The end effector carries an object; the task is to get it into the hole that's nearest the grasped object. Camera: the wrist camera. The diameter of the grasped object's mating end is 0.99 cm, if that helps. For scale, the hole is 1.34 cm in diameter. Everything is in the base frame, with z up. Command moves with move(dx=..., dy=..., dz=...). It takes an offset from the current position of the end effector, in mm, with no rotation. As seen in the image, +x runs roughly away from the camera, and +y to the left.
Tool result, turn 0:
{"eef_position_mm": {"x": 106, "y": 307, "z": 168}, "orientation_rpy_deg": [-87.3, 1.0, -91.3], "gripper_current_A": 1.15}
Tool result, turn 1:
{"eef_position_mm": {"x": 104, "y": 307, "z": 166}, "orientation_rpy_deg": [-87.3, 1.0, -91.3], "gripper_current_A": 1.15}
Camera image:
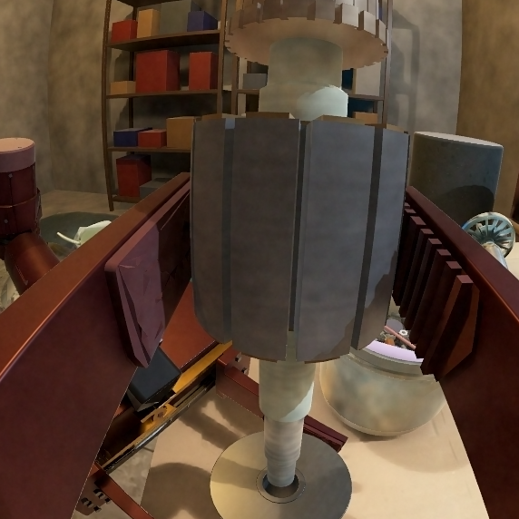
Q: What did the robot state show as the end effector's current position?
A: {"x": 104, "y": 307, "z": 166}
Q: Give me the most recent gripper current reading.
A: 1.15 A
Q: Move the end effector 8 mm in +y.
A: move(dx=0, dy=8, dz=0)
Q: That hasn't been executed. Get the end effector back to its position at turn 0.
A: move(dx=2, dy=0, dz=2)
